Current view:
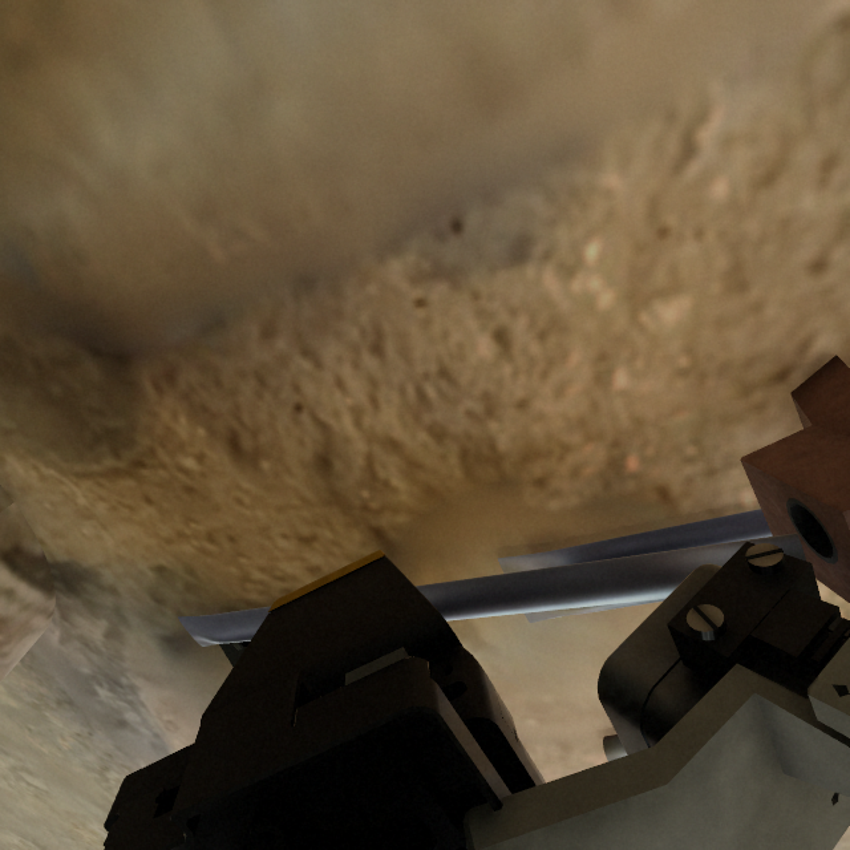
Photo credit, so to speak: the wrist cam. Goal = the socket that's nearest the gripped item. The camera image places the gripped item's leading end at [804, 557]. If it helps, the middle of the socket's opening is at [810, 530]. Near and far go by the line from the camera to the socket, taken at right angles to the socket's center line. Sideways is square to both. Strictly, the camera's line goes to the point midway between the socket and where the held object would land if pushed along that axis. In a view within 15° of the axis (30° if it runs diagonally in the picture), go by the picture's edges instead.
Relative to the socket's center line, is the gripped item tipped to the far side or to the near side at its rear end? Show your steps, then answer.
If it were straight, the gripped item would be seen about 73° from end-on
It's seen about 88° from end-on
Its rear end leans 88 - 73 = 15° to the far side, so its leading end points to the near side
Answer: far side

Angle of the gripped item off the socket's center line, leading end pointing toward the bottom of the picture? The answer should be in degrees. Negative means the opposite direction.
+17
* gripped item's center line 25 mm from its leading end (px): [687, 572]
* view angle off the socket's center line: 71 degrees
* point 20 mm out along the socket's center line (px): [727, 566]
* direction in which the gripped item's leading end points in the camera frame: [0.85, -0.25, -0.47]
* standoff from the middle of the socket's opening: 4.2 mm
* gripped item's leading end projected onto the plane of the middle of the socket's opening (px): [822, 550]
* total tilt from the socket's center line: 23 degrees
